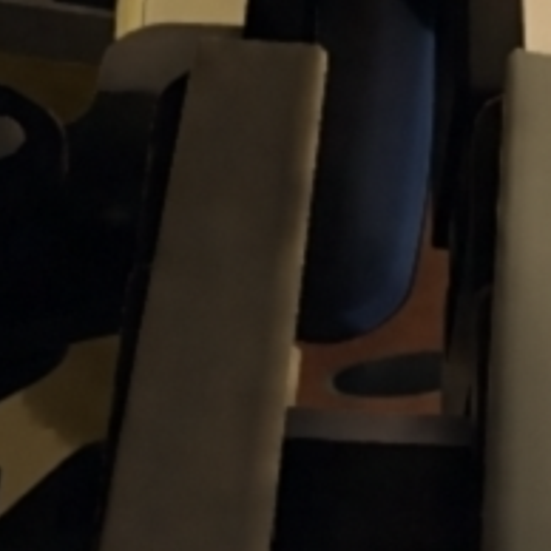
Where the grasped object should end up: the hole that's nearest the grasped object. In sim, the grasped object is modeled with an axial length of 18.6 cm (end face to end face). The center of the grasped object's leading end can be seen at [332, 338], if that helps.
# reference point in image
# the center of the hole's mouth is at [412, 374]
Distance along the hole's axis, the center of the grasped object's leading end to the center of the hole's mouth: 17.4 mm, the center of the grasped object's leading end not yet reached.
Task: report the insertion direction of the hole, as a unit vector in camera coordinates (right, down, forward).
[-0.21, 0.62, 0.76]

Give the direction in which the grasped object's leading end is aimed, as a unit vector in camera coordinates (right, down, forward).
[-0.17, 0.69, 0.70]

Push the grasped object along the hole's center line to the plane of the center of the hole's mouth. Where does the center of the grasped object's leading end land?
[320, 401]

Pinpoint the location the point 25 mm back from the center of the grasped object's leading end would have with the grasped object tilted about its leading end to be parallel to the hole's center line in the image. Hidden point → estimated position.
[353, 234]

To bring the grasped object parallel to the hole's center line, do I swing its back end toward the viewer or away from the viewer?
Toward

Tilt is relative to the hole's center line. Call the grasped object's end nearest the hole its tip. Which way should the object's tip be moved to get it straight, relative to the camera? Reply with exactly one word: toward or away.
away

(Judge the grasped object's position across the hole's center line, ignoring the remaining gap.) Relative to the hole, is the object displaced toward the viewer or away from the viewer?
Toward the viewer

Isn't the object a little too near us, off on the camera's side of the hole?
Yes

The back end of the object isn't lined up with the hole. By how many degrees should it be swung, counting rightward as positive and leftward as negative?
+2°
